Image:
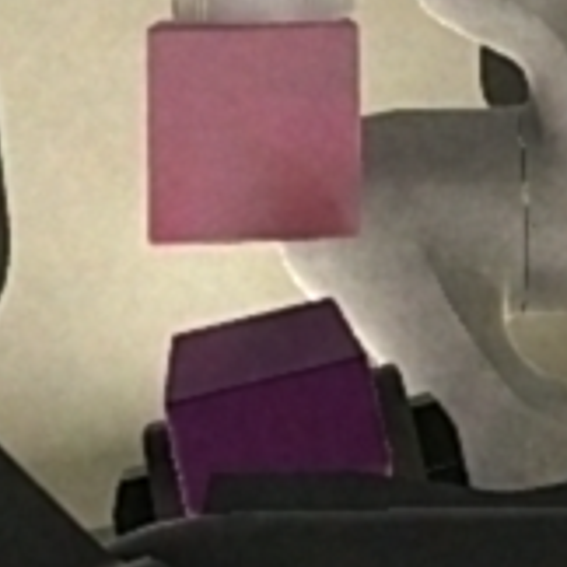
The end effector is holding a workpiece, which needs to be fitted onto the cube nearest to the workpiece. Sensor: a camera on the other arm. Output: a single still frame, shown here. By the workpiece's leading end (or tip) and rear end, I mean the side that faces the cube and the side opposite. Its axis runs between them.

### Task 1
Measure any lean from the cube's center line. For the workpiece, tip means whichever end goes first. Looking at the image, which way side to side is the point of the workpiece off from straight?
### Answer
Left
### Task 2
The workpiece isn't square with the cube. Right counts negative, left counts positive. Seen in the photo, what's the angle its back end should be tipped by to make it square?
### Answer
11°
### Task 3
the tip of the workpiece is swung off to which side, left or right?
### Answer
left
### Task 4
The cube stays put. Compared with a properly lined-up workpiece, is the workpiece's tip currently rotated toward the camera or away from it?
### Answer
The tip is rotated 2° away from the camera.
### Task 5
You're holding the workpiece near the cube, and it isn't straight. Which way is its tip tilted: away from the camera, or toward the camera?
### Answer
away
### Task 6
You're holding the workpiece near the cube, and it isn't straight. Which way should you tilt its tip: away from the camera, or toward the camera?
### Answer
toward
